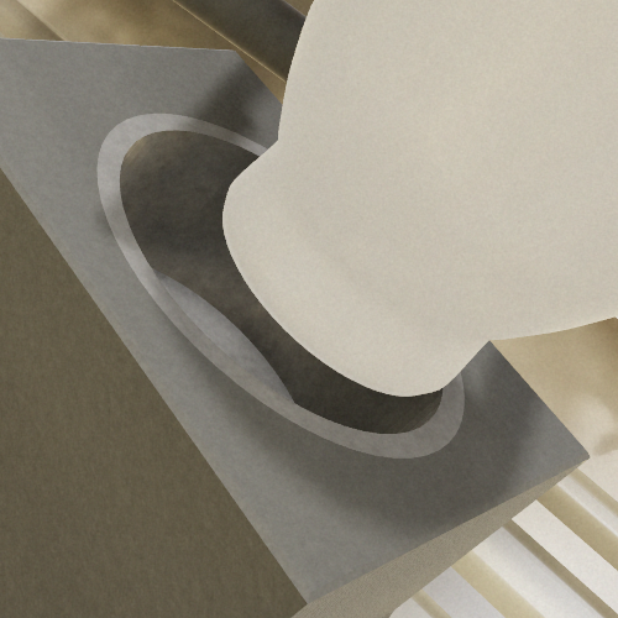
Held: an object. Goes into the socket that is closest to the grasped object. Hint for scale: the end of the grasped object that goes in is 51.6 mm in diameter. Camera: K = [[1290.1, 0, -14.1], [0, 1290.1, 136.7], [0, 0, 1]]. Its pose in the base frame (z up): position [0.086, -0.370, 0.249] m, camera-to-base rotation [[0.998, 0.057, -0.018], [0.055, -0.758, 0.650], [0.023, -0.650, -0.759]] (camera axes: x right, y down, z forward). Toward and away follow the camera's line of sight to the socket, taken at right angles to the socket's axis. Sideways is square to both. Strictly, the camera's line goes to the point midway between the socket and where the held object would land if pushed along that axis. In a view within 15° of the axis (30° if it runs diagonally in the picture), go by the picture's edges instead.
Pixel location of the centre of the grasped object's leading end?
(331, 284)

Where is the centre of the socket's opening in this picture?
(284, 269)

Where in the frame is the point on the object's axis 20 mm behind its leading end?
(436, 183)

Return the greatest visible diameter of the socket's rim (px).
405

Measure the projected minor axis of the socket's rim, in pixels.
180

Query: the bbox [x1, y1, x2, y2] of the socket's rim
[120, 130, 441, 432]

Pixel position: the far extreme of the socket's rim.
(340, 213)

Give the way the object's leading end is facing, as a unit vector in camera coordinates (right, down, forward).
[-0.51, 0.69, 0.52]

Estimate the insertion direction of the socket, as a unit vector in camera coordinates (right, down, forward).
[-0.50, 0.70, 0.51]

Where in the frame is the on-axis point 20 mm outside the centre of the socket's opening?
(377, 170)

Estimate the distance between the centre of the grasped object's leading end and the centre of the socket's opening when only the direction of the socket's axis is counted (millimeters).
7

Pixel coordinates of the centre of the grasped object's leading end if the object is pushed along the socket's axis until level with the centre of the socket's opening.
(300, 316)

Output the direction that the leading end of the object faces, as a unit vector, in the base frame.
[-0.48, -0.21, -0.85]

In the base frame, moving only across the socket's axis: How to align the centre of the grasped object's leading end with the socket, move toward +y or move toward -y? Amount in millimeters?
9 mm +y

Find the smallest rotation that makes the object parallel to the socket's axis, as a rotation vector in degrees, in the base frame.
[-1, -1, 1]

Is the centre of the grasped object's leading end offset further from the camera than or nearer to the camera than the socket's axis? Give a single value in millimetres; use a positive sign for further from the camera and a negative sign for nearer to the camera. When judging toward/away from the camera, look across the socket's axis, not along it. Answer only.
-7

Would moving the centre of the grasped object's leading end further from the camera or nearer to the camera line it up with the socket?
Further

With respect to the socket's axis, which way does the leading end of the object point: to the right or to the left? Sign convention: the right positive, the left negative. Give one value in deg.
-1

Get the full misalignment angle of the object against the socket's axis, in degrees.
1
